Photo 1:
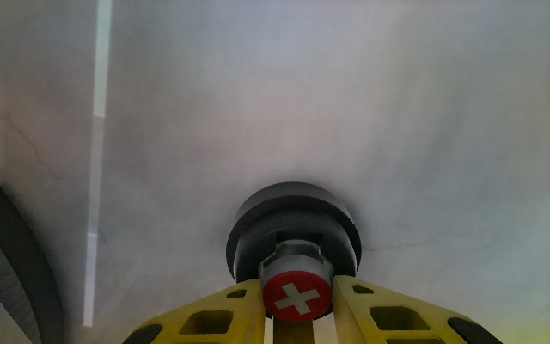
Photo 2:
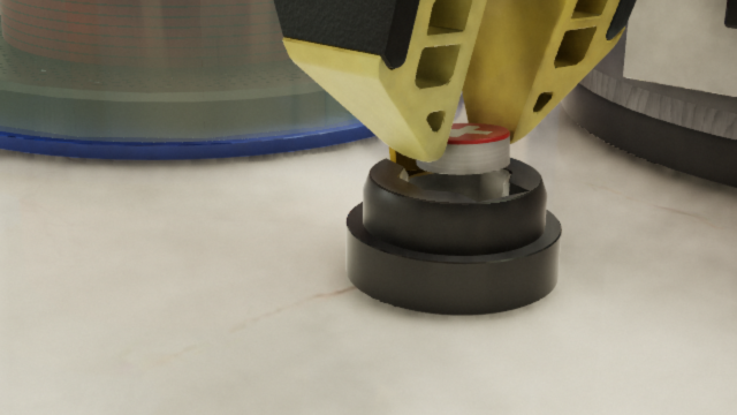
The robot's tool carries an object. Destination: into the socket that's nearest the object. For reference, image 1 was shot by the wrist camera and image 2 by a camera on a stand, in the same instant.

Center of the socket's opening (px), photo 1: [295, 274]
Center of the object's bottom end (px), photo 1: [295, 279]
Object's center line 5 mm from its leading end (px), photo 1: [296, 291]
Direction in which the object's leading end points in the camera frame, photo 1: [0.02, -0.45, 0.89]
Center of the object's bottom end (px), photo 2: [463, 164]
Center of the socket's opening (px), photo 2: [460, 176]
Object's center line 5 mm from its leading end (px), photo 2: [462, 143]
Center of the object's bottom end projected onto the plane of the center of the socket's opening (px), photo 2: [462, 176]
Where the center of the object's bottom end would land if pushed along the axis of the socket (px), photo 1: [295, 273]
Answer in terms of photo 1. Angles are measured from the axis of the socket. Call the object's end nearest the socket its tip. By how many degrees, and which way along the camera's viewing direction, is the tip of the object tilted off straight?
6° toward the camera
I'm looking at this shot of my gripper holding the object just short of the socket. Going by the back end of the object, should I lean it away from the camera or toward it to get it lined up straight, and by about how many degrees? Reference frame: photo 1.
Toward the camera, 6°
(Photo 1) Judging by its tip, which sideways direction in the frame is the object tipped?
Right
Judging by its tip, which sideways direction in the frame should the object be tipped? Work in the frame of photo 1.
Left
